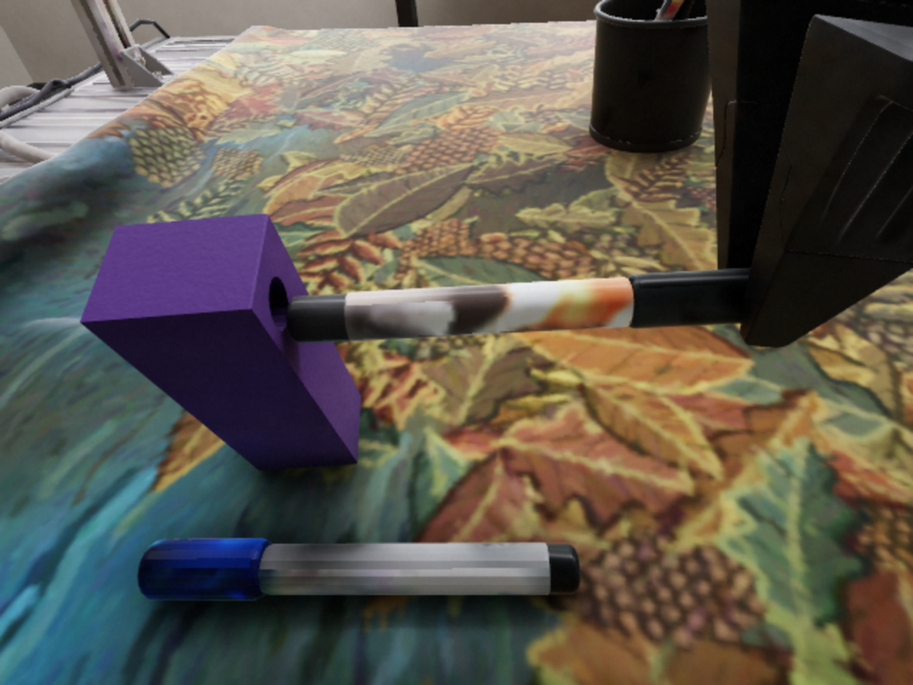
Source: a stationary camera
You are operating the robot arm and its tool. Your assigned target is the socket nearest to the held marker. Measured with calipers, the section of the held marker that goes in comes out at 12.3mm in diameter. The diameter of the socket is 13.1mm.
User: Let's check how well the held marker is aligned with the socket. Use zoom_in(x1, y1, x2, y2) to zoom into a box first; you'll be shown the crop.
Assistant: zoom_in(230, 190, 460, 420)
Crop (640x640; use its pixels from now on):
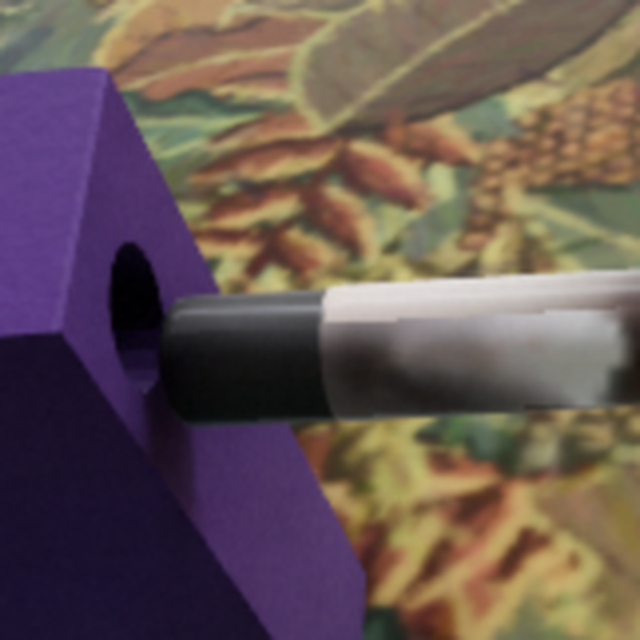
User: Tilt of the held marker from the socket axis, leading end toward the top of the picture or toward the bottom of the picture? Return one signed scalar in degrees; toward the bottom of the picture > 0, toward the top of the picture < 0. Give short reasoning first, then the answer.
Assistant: Leading end at [172, 363]
30 mm back along its center line: [500, 345]
If it were straight, that would be at [500, 337]
The difference has a component of 7.3 px toward the bottom of the picture
At about 11.11 px/mm, that's 7.3 / 11.11 = 0.7 mm
Its tail end leans asin(0.7 / 30) = 1° that way, so its leading end points toward the top of the picture
So: -1
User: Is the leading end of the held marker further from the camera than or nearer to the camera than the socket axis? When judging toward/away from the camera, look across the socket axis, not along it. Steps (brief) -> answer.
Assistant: Leading end at [172, 363], socket at [137, 316]
Gap along the axis ≈ 1.3 mm
Pushed straight in, it lands at [158, 364]
Its miss has a component of 15.6 px further from the camera
Scale that way ≈ 3.9 px/mm
Offset = 15.6 / 3.9 = 4.0 mm
So: further
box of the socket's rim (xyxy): [109, 242, 164, 390]
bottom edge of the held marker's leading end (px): [177, 426]
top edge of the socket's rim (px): [130, 241]
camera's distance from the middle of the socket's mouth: 14.0 cm
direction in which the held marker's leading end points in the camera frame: [-1.00, 0.05, 0.03]
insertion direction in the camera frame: [-1.00, 0.07, 0.04]
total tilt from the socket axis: 1°
